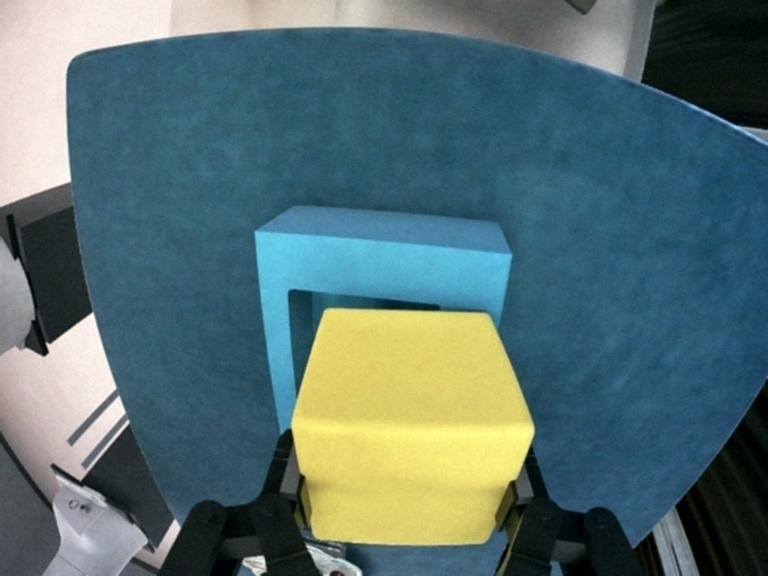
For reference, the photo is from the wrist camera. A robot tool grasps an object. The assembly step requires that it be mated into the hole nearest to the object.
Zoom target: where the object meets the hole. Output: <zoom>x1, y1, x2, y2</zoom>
<zoom>200, 106, 670, 576</zoom>
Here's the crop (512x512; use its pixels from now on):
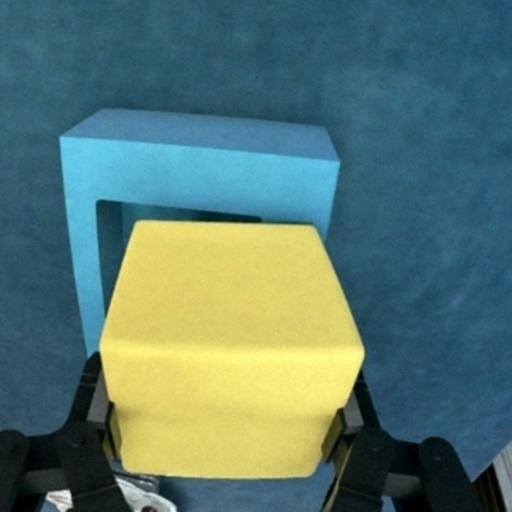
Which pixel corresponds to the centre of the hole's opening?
x=174, y=277
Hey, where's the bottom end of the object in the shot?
x=221, y=292
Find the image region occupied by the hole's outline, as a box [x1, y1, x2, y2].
[93, 198, 264, 344]
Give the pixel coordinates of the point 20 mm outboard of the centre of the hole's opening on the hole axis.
x=164, y=305
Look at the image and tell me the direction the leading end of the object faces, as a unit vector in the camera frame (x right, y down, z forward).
[0.03, -0.43, 0.90]
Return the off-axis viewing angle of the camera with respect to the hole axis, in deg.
38 deg
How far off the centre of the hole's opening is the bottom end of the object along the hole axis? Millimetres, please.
9.2 mm
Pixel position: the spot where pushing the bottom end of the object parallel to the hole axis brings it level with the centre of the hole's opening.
x=223, y=280
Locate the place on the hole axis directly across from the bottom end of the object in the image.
x=170, y=289
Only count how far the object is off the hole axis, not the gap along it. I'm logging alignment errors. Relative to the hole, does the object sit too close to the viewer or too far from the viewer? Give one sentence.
It sits too close to the viewer.
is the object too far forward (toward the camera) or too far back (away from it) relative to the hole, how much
too far forward, 5.6 mm
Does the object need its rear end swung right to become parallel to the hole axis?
No
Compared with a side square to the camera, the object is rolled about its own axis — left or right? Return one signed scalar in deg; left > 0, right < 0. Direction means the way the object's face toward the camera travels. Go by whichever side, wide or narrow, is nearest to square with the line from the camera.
-3
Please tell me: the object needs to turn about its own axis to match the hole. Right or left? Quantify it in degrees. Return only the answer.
Right, 1 deg
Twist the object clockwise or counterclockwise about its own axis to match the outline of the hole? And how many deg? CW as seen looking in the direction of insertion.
Clockwise, 1 deg
